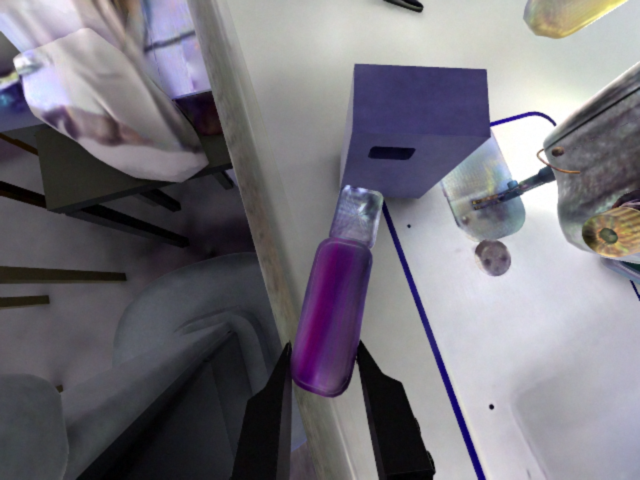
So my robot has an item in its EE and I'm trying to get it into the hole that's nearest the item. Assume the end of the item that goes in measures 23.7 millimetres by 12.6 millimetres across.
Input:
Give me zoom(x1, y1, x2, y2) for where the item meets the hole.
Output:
zoom(210, 90, 500, 380)
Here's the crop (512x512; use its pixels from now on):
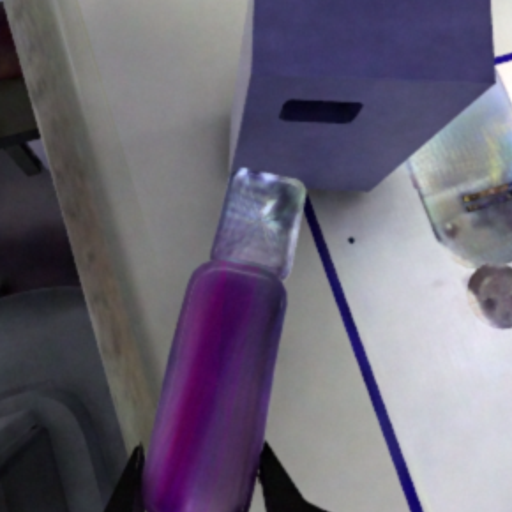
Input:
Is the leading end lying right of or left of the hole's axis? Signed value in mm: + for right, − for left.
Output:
-15.7
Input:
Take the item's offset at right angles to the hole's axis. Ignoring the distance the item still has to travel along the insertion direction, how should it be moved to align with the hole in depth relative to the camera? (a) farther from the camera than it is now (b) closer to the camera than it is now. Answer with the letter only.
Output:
a
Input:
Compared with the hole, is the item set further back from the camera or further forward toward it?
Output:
Further forward
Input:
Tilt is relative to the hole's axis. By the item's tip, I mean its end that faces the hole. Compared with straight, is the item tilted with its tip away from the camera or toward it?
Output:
It's tilted with its tip away from the camera.
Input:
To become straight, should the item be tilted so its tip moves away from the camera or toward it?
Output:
It should be tilted so its tip moves toward the camera.
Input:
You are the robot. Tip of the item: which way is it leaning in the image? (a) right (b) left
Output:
a
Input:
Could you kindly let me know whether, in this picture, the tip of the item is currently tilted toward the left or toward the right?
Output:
The tip is tilted toward the right.
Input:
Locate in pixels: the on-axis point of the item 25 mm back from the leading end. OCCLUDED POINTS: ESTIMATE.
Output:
[251, 254]
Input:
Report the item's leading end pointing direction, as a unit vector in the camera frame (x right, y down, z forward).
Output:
[0.23, -0.94, 0.26]
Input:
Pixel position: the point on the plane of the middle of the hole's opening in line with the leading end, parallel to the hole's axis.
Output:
[270, 101]
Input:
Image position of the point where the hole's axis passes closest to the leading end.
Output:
[318, 187]
